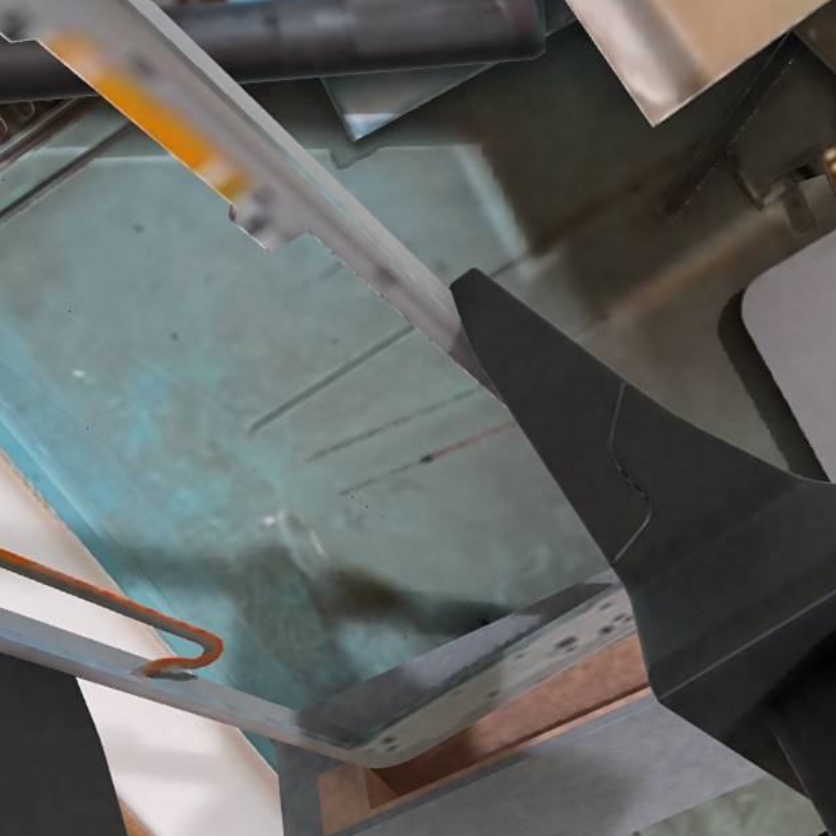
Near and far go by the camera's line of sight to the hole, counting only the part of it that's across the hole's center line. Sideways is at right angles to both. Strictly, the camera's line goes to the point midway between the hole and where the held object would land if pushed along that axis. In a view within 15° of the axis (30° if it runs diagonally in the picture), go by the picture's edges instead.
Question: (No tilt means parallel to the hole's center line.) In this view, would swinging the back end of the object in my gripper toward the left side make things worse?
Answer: Yes
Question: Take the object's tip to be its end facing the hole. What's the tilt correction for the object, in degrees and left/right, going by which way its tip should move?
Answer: 13° left
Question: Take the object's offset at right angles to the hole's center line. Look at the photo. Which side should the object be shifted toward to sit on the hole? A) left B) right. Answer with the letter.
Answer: A
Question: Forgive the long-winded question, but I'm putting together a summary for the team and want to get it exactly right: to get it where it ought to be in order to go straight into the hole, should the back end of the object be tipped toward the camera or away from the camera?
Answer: Away
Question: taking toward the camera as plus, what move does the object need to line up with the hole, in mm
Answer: +0.9 mm
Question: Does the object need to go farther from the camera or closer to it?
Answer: Closer to the camera, by 0.9 mm.
